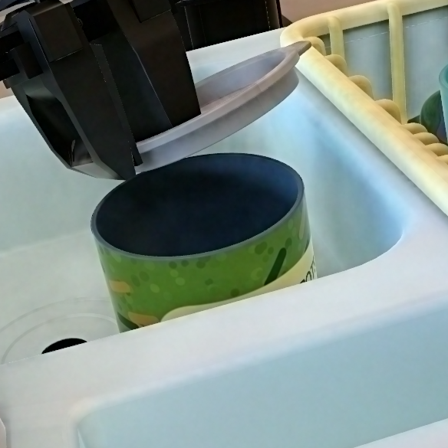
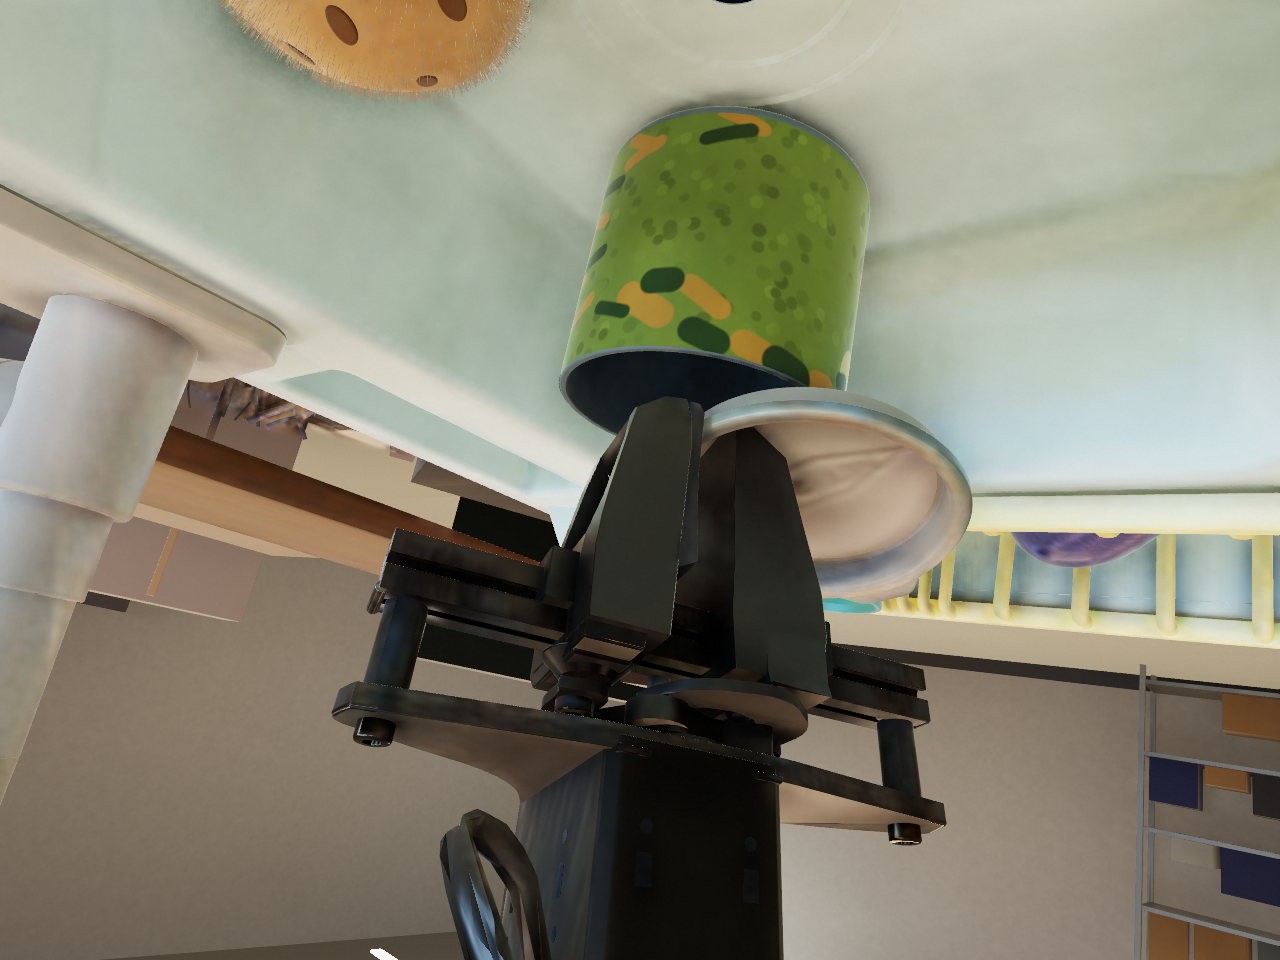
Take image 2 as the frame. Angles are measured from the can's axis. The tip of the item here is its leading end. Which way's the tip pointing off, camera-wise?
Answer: Away from the camera.

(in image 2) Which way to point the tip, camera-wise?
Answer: Toward the camera.

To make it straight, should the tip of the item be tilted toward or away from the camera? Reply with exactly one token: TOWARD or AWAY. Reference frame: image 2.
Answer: TOWARD

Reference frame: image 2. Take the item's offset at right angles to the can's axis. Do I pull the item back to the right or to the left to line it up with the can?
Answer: left

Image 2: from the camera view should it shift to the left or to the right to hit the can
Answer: to the left

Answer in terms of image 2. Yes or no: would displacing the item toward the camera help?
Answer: No

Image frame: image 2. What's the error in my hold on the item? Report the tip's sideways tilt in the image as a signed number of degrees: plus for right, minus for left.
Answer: -3°
